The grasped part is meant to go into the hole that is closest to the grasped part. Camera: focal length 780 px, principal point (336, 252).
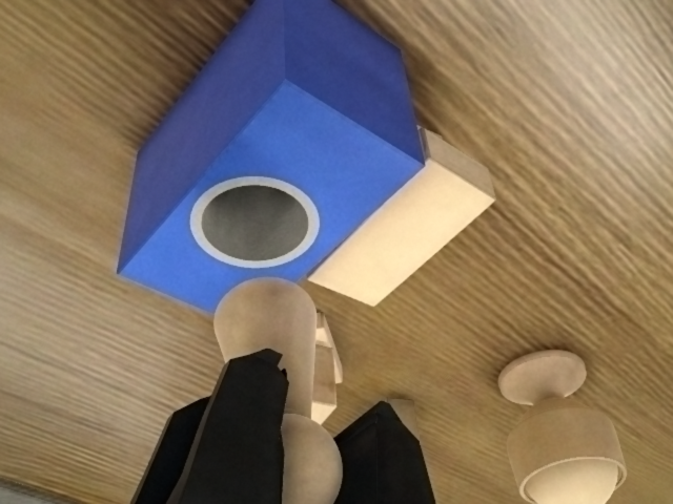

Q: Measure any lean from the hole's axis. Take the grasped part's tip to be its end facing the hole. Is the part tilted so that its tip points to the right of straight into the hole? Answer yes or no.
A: no
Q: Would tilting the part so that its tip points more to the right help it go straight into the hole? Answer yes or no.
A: yes
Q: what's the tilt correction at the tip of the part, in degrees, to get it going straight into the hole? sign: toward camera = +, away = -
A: +18°
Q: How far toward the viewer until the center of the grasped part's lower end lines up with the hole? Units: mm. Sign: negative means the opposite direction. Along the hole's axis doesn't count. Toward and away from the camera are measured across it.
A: -6
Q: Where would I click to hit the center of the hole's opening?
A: (255, 224)
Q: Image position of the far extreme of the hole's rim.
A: (255, 260)
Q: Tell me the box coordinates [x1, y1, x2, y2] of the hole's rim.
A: [201, 185, 308, 260]
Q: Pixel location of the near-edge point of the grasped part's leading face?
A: (264, 275)
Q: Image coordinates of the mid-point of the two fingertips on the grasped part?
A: (297, 407)
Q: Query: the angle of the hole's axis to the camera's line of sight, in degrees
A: 45
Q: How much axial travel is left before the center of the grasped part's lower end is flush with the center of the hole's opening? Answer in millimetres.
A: 38 mm
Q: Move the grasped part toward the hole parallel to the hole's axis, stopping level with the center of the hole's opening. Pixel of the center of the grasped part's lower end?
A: (265, 209)
